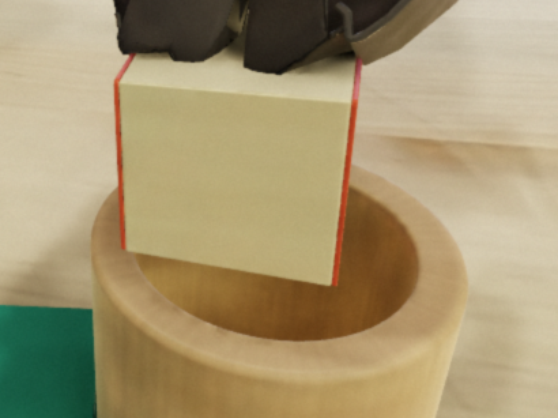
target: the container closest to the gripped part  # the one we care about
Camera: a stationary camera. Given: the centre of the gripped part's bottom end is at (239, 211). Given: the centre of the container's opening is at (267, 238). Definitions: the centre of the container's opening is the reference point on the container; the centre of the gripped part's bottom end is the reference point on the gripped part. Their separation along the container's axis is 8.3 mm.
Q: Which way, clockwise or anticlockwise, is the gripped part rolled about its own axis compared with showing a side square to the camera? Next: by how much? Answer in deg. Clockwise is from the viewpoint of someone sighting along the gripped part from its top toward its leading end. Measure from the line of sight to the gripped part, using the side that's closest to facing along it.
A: clockwise, 8 degrees
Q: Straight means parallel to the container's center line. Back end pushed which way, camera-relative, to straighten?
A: Toward the camera.
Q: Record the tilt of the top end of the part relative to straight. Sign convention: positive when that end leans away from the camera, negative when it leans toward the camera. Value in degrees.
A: 2°
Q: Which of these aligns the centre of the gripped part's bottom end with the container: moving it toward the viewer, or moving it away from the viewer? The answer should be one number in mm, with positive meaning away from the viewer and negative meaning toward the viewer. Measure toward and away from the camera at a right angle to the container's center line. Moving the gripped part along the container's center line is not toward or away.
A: 4.6
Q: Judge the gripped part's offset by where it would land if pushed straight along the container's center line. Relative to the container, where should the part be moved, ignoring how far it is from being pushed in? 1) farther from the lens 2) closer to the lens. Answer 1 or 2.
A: 1
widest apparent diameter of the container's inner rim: 288 px
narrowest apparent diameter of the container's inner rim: 172 px
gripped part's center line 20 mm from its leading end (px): (243, 99)
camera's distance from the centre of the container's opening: 14.5 cm
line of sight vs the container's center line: 51 degrees
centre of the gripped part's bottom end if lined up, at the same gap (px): (271, 197)
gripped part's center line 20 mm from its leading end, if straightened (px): (247, 102)
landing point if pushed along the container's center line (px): (235, 252)
